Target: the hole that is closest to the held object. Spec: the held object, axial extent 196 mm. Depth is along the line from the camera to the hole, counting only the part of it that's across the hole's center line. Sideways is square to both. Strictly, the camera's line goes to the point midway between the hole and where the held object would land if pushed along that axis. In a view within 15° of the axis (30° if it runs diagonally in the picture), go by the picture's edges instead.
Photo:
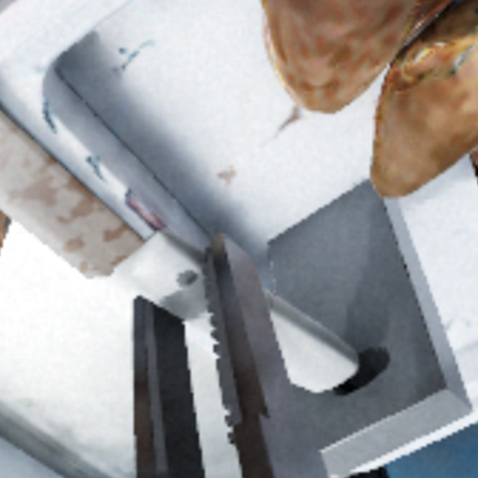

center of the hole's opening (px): x=360, y=370
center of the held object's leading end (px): x=341, y=375
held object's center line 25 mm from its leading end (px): x=302, y=352
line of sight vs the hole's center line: 40°
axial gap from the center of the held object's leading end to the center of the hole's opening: 5 mm
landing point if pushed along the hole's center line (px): x=349, y=381
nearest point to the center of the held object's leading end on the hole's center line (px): x=352, y=364
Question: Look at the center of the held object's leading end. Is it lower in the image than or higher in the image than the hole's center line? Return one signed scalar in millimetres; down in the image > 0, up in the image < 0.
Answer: 5
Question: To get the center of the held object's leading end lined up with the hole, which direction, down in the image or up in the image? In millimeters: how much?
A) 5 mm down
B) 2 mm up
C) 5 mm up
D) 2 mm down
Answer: C
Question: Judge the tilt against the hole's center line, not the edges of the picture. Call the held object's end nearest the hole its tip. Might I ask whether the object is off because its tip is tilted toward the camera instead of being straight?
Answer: No
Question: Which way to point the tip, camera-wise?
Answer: Toward the camera.
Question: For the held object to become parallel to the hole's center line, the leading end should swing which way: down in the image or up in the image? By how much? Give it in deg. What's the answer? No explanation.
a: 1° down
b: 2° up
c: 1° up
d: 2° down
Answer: d
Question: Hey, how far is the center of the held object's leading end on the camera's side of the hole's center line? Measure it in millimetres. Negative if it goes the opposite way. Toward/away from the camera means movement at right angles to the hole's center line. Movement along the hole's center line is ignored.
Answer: -1
